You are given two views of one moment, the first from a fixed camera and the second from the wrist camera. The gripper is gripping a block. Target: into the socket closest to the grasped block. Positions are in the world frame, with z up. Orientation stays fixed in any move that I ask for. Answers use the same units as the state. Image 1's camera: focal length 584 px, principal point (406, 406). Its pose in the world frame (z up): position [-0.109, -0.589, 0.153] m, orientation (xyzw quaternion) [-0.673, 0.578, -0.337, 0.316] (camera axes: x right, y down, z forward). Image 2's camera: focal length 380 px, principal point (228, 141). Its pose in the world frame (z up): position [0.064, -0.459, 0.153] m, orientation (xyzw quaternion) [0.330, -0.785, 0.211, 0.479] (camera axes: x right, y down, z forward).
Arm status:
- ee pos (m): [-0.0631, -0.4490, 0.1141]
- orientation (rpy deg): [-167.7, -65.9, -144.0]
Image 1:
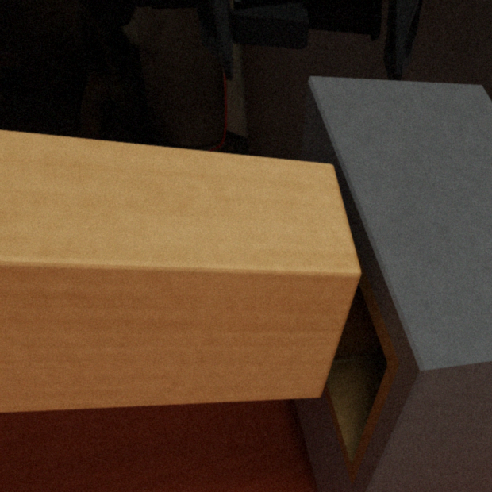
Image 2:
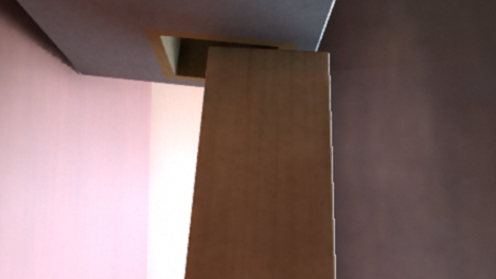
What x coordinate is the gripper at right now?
-0.0631 m

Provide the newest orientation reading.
[-167.7, -65.9, -144.0]
